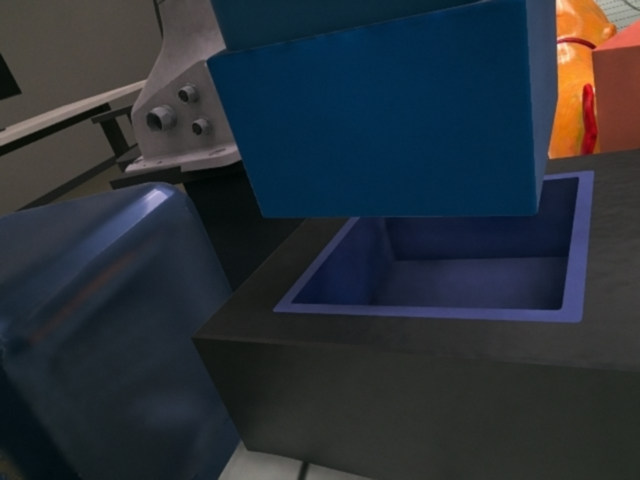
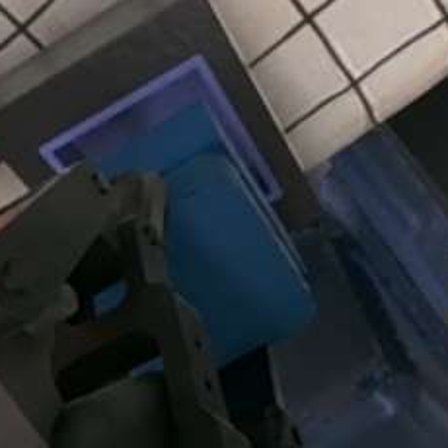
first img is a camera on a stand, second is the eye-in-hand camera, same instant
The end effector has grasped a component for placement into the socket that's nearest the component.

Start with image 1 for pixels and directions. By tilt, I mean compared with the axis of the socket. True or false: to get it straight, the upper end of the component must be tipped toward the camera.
False

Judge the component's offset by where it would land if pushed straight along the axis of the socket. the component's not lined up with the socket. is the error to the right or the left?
to the left

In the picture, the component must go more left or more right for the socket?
More right

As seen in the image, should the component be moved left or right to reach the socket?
Right

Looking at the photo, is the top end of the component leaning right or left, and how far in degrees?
Right, 3°

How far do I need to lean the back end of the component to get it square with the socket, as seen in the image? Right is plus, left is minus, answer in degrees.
-3°
